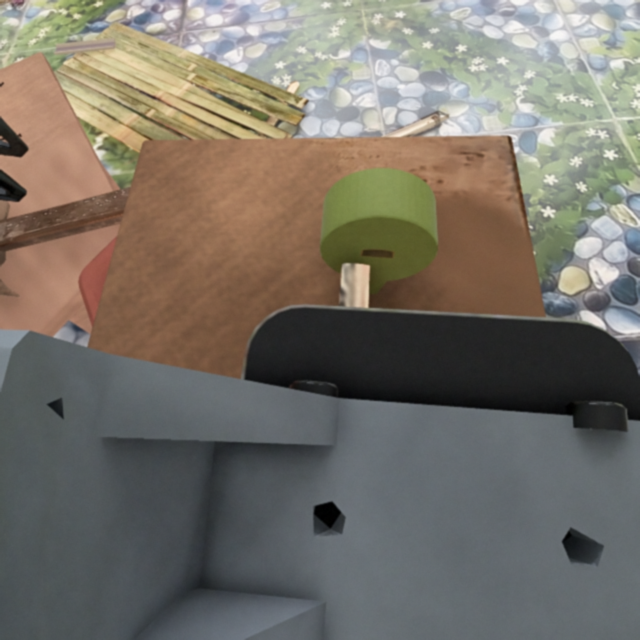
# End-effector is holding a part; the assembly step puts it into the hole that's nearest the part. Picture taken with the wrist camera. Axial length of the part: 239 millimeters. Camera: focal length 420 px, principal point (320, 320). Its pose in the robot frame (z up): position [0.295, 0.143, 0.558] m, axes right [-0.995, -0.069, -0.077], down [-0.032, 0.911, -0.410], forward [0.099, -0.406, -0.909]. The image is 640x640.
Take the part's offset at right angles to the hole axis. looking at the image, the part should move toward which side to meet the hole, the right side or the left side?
the right side
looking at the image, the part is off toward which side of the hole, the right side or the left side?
the left side
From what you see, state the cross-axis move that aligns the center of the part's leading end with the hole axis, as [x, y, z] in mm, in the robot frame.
[-9.5, 0.0, 7.4]
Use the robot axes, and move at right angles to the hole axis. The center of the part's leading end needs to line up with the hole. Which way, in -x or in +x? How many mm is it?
-x, 10 mm
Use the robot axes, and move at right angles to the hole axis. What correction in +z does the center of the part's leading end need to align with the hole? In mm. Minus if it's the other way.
7
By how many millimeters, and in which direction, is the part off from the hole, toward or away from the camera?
7 mm away from the camera
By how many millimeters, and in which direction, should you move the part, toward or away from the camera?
7 mm toward the camera
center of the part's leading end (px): (355, 266)
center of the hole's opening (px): (377, 253)
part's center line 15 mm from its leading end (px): (354, 296)
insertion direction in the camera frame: [0.07, -0.91, 0.41]
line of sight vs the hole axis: 57°
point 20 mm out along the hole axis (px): (377, 293)
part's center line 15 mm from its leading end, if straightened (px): (354, 295)
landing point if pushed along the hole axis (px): (355, 261)
